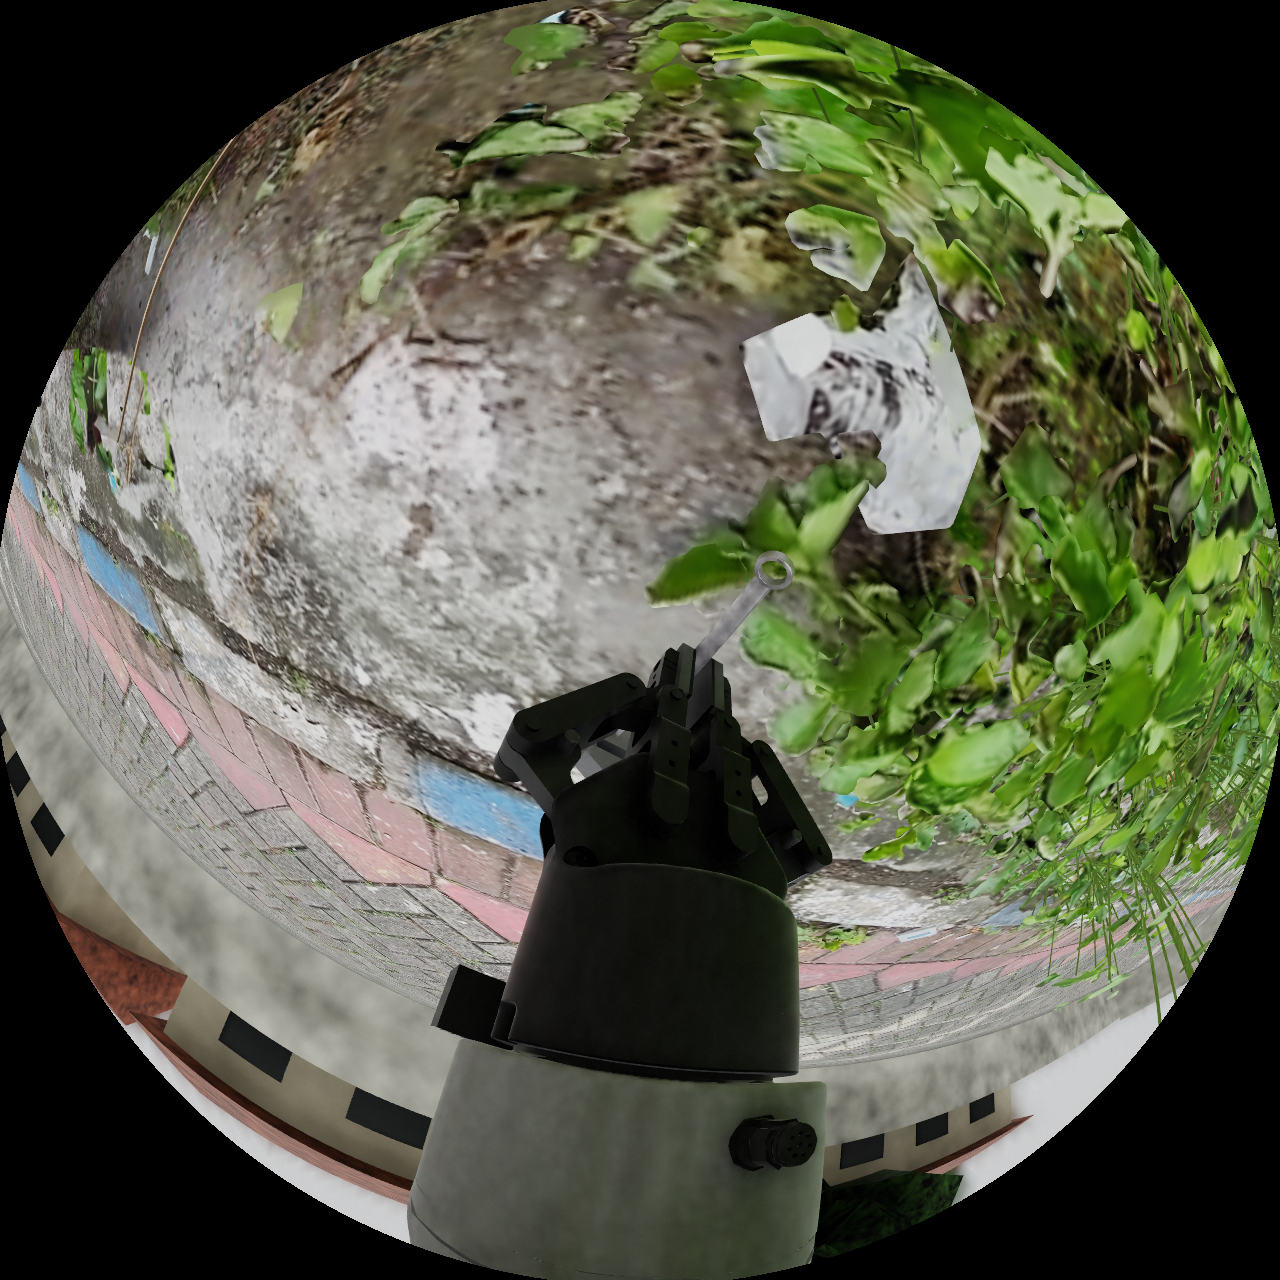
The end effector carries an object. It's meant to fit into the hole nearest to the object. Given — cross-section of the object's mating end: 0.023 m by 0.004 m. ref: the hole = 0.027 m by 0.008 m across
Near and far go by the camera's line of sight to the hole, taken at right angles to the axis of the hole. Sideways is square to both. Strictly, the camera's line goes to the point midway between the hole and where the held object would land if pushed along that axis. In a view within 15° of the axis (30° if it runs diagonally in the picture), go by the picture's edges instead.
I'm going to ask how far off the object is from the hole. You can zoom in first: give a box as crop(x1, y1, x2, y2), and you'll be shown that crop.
crop(550, 700, 650, 800)
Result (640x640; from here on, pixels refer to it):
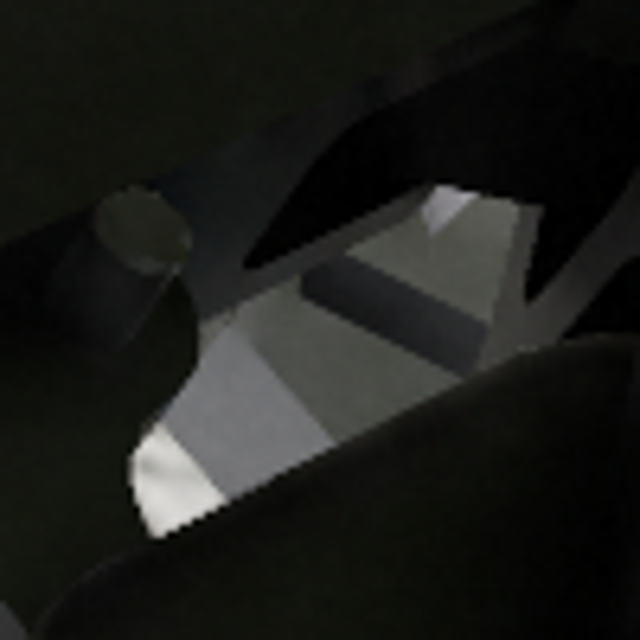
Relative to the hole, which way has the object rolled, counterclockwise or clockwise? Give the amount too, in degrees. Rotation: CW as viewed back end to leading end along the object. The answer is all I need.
11° clockwise
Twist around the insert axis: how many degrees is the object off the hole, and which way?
11°, clockwise
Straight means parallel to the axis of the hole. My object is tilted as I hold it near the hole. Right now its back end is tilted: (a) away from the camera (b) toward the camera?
b
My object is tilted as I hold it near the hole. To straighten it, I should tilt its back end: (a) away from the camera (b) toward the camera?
a
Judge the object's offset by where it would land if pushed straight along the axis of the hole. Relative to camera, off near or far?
Near
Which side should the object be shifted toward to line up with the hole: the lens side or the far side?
the far side
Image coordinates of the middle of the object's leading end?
(488, 257)
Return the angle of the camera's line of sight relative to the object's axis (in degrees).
40
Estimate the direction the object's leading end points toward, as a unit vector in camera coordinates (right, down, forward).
[-0.45, 0.64, 0.63]
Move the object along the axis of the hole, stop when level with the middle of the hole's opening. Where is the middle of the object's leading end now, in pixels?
(414, 338)
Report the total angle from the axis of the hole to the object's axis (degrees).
5
